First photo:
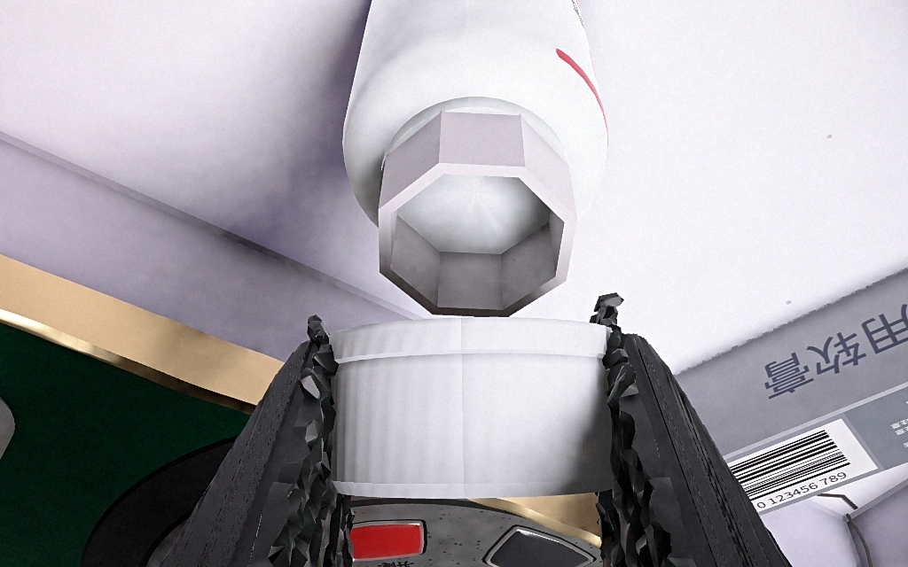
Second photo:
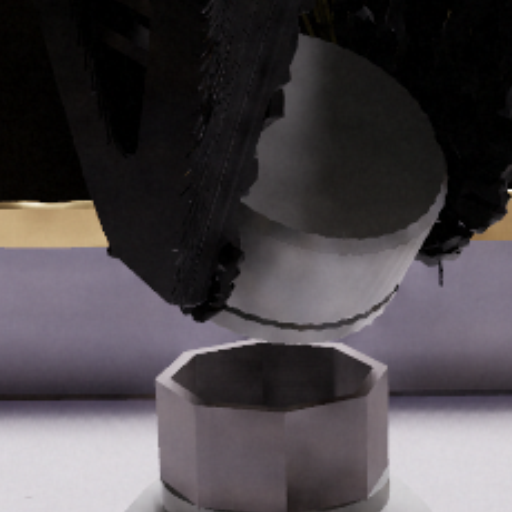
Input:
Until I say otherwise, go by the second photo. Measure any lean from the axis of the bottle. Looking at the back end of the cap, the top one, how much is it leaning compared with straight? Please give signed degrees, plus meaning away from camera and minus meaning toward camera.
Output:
-33.7°
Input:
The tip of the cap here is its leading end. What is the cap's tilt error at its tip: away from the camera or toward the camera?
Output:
The tip is off by 33.7° away from the camera.
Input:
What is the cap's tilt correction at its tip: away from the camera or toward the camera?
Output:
The tip needs 33.7° toward the camera.
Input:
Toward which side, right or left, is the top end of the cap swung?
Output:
right
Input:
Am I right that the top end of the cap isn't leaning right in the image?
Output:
No
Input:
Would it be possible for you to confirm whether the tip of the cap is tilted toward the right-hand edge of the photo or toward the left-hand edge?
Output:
It is tilted toward the left-hand edge.
